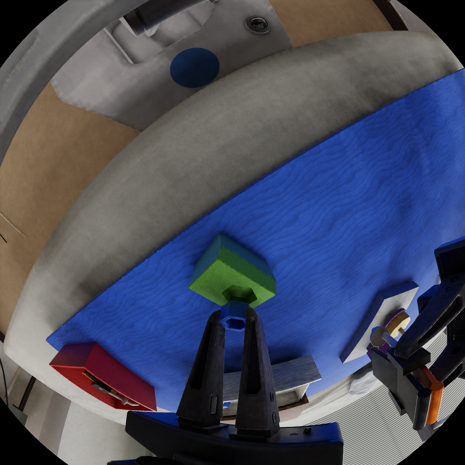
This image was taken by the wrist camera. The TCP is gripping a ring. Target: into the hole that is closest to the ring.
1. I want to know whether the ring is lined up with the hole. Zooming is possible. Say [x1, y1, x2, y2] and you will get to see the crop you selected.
[180, 250, 280, 350]
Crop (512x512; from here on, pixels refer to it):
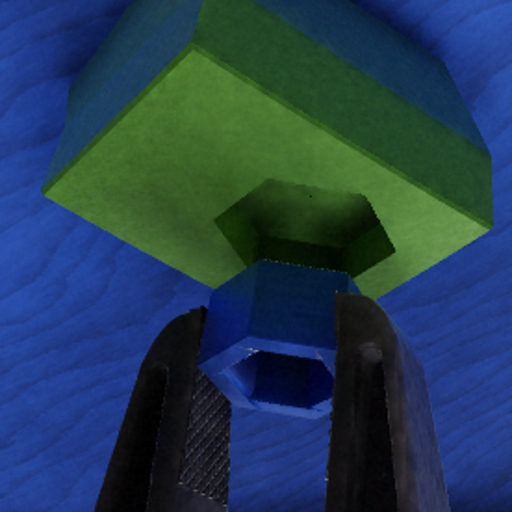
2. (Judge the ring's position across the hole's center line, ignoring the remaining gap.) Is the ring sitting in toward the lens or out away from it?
out
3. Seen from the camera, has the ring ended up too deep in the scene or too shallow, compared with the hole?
Too deep
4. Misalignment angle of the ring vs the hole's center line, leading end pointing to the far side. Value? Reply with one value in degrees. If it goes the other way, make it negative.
0
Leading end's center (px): (294, 305)
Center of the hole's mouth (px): (305, 236)
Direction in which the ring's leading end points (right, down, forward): [0.13, -0.56, 0.82]
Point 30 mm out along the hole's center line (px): (276, 433)
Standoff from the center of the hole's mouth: 7 mm
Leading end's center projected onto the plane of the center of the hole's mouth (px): (300, 264)
